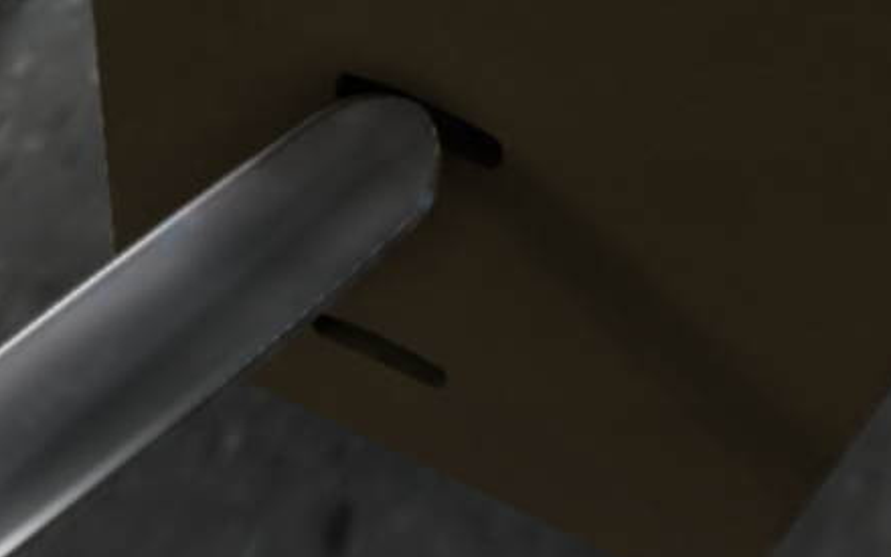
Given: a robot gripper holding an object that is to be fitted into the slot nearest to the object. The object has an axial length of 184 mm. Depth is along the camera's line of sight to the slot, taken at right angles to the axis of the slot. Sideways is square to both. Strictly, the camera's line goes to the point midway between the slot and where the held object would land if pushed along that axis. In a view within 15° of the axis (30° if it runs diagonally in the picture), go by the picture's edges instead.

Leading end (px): (424, 114)
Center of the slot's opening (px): (418, 118)
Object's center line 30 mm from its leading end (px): (46, 423)
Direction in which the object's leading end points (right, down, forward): [0.70, -0.55, 0.46]
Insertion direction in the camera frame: [0.35, -0.64, 0.68]
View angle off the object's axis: 72°
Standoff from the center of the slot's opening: 1 mm
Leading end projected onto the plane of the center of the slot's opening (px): (431, 103)
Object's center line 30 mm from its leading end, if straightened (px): (188, 511)

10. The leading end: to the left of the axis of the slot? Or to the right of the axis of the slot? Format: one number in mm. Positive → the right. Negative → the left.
0

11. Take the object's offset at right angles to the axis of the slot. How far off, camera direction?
2 mm too close to the camera.

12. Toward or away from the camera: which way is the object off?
Toward the camera

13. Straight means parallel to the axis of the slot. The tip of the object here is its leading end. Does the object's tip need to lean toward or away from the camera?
It needs to lean away from the camera.

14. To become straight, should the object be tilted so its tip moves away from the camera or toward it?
It should be tilted so its tip moves away from the camera.

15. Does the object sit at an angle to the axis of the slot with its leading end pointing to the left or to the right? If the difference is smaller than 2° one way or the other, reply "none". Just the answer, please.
Right

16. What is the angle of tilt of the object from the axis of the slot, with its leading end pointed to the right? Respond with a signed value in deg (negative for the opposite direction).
19
